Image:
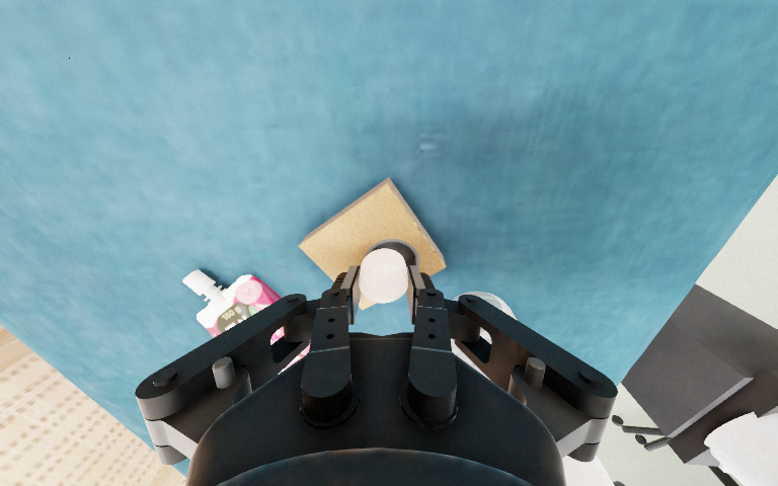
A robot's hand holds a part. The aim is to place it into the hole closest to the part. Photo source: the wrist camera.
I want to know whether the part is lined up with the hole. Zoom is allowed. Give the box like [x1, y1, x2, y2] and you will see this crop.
[330, 210, 440, 320]
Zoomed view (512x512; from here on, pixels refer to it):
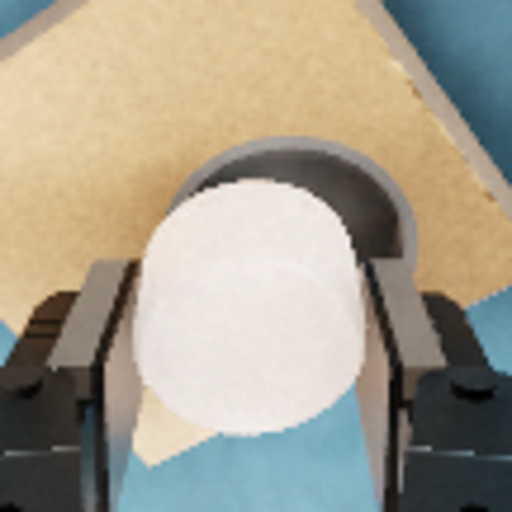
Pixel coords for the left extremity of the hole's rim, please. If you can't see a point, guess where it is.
x=173, y=237
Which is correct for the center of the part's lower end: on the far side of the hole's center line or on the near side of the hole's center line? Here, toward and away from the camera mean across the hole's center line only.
Near side
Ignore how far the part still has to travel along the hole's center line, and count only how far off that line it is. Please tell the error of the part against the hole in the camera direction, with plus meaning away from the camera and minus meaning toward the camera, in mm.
-2 mm
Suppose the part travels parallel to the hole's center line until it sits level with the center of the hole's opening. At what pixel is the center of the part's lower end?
x=253, y=232
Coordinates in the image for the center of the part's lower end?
x=249, y=267
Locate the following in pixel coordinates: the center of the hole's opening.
x=289, y=247
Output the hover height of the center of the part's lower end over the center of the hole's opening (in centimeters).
1.0
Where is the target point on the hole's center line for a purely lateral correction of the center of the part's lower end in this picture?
x=286, y=283
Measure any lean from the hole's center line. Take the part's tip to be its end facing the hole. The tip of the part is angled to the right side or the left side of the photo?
It is angled to the left side.
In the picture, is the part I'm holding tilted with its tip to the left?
Yes
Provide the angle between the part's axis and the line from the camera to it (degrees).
35
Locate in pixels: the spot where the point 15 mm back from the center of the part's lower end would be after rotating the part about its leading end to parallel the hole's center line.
x=242, y=328
